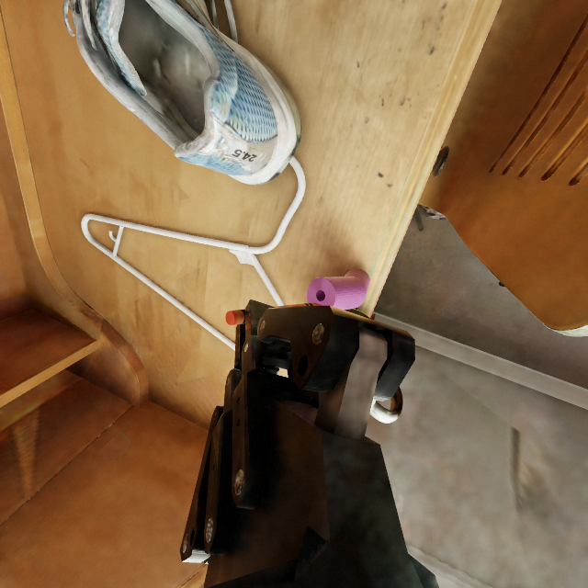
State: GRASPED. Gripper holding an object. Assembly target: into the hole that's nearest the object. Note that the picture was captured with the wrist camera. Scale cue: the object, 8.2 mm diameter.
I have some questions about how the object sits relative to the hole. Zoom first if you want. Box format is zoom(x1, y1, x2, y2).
zoom(280, 270, 380, 370)
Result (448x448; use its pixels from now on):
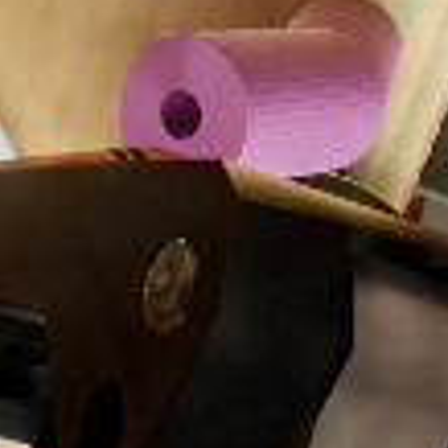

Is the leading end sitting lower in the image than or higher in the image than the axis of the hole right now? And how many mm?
9.0 mm lower

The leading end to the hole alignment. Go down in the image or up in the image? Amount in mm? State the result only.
9.0 mm up

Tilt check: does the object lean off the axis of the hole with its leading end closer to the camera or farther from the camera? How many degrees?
Unclear from this view: somewhere between 28° closer and 7° farther. A closer look or another angle would help.

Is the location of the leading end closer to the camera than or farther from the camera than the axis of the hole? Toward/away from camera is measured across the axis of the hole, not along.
closer

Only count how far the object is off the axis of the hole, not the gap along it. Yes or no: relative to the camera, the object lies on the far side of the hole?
No

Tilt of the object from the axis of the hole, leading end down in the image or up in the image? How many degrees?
Unclear from this view: probably between 8° up and 27° down. A closer look or another angle would help.
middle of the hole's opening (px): [180, 114]
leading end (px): [186, 165]
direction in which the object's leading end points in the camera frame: [0.64, -0.03, 0.77]
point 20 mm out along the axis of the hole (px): [108, 122]
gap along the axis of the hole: 3.6 mm
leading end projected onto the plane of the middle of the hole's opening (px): [199, 163]
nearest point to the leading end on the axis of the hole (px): [168, 115]
